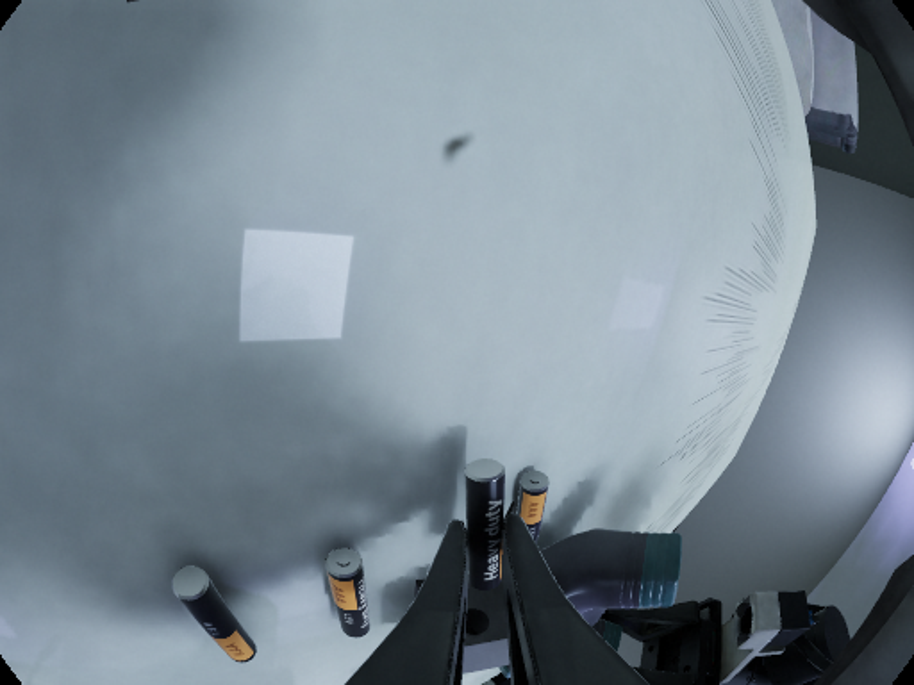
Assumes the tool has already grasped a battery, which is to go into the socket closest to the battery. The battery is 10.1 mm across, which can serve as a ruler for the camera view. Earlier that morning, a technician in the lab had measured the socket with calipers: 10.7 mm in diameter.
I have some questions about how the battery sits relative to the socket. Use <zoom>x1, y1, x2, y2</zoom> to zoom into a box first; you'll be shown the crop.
<zoom>400, 505, 580, 685</zoom>
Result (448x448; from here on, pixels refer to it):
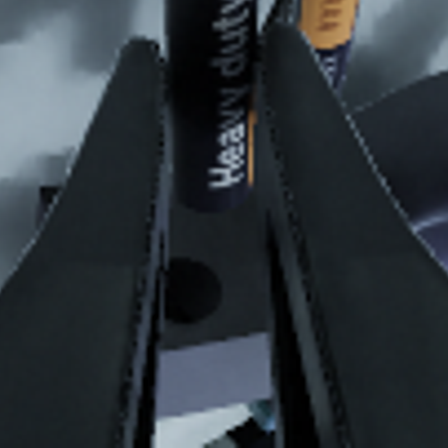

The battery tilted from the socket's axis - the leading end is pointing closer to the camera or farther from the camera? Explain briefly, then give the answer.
If it were straight, the battery would be seen about 34° from end-on
It's seen about 39° from end-on
Its tail end leans 39 - 34 = 5° farther from the camera, so its leading end points closer to the camera
Answer: closer

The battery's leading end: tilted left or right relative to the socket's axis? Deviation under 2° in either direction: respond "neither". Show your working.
Leading end at (210, 190)
30 mm back along its center line: (211, 16)
If it were straight, that would be at (260, 41)
The difference has a component of 54.9 px left
At about 9.45 px/mm, that's 54.9 / 9.45 = 5.8 mm
Its tail end leans asin(5.8 / 30) = 11° that way, so its leading end points right
Answer: right

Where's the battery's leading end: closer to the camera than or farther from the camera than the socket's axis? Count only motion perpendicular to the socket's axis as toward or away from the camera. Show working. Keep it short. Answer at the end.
Leading end at (210, 190), socket at (183, 290)
Gap along the axis ≈ 19.4 mm
Pushed straight in, it lands at (185, 259)
Its miss has a component of 30.6 px farther from the camera
Scale that way ≈ 5.99 px/mm
Offset = 30.6 / 5.99 = 5.1 mm
Answer: farther
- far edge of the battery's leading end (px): (221, 163)
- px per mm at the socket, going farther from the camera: 6.1
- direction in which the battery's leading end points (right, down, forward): [0.04, 0.97, 0.26]
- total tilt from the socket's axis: 12°
